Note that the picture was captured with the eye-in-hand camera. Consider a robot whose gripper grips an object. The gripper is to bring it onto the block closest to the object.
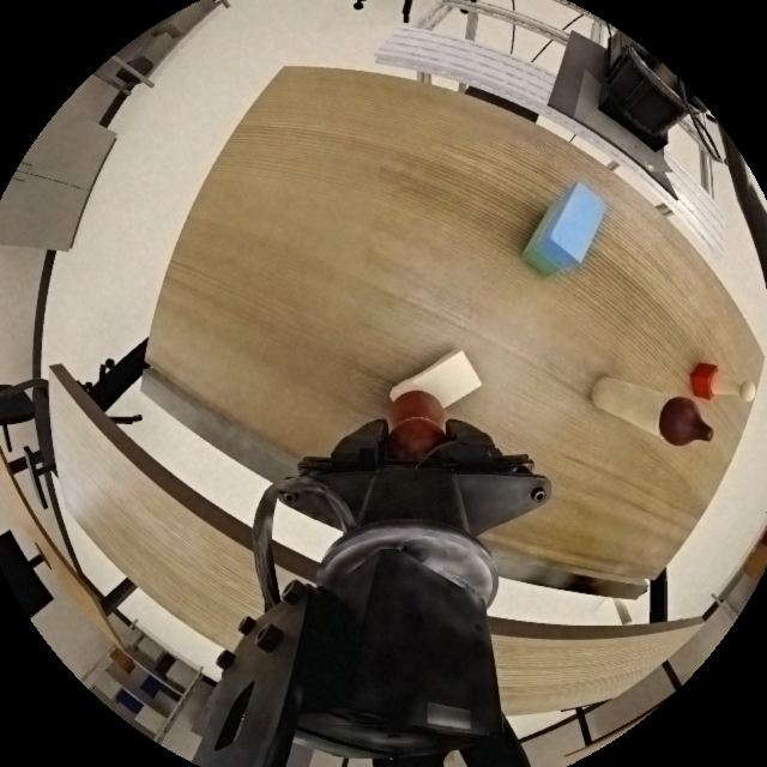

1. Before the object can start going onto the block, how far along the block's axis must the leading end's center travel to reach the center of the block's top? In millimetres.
Hard to tell from nearly end-on: about 3 to 25 mm. A side view would settle it.

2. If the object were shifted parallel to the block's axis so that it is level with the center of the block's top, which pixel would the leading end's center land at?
(416, 414)

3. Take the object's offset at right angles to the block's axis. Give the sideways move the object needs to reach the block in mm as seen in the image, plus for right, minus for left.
+14 mm

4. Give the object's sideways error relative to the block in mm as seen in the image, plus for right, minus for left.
-14 mm

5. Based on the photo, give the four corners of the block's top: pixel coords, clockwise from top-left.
(388, 395), (461, 349), (482, 384), (410, 429)

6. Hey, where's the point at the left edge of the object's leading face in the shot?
(388, 416)

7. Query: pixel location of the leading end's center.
(416, 417)

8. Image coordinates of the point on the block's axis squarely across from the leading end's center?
(436, 392)

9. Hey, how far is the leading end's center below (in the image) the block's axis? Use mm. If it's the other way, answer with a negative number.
+18

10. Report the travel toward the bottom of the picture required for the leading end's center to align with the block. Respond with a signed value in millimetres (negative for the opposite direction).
-18

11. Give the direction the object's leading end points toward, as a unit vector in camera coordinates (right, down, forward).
[0.10, -0.16, 0.98]

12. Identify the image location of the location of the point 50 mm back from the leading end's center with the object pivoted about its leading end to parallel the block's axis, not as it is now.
(416, 443)

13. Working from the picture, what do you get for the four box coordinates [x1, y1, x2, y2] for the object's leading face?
[388, 390, 444, 443]

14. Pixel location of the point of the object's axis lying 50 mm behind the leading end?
(417, 443)

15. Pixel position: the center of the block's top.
(436, 390)

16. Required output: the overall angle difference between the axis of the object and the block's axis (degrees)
1 deg
